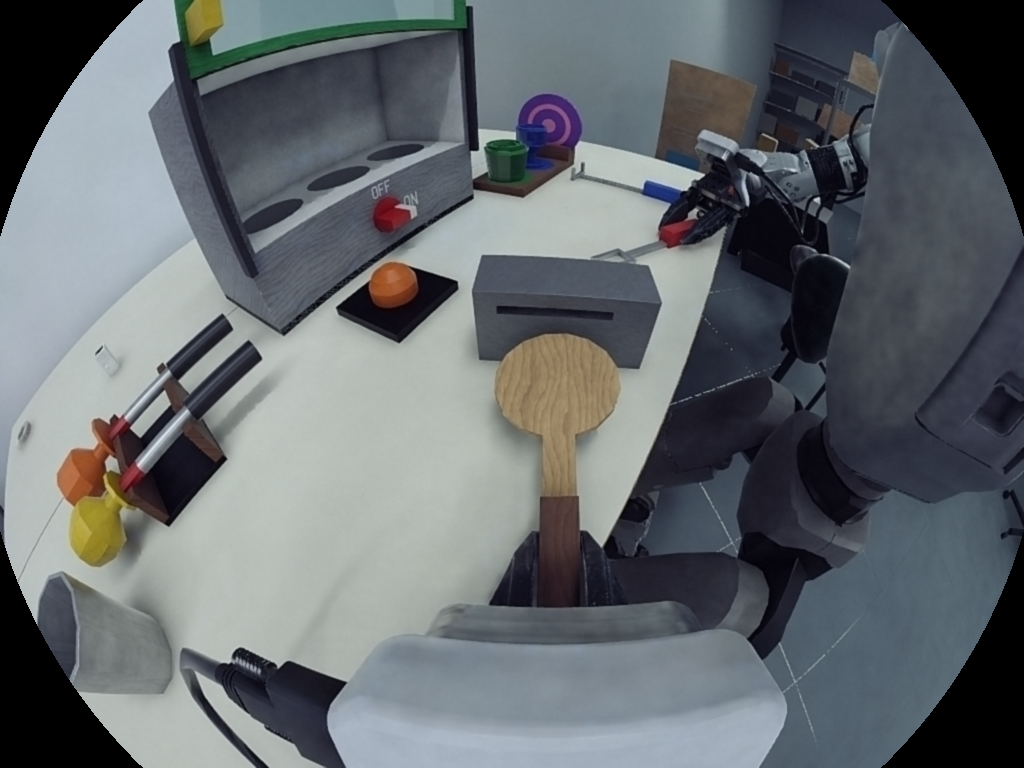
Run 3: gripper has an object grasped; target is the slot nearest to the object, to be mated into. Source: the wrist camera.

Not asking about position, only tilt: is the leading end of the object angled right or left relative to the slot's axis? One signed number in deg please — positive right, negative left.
-2

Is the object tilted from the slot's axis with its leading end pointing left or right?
Left

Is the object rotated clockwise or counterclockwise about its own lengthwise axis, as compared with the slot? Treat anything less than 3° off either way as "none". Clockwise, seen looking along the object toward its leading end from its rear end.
Counterclockwise

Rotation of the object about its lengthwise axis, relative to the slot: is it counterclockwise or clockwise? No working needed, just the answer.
Counterclockwise

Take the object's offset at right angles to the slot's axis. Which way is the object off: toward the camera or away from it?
Away from the camera, 12 mm.

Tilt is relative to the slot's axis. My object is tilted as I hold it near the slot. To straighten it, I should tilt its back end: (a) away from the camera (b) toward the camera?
b

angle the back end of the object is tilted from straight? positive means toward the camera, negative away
-4°
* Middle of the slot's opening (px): [555, 312]
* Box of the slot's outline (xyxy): [496, 305, 614, 320]
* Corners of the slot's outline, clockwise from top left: [496, 305], [614, 312], [612, 320], [496, 313]
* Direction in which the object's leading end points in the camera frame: [0.05, -0.82, 0.58]
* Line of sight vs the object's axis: 47°
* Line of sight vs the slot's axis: 40°
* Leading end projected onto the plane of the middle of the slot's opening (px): [555, 327]
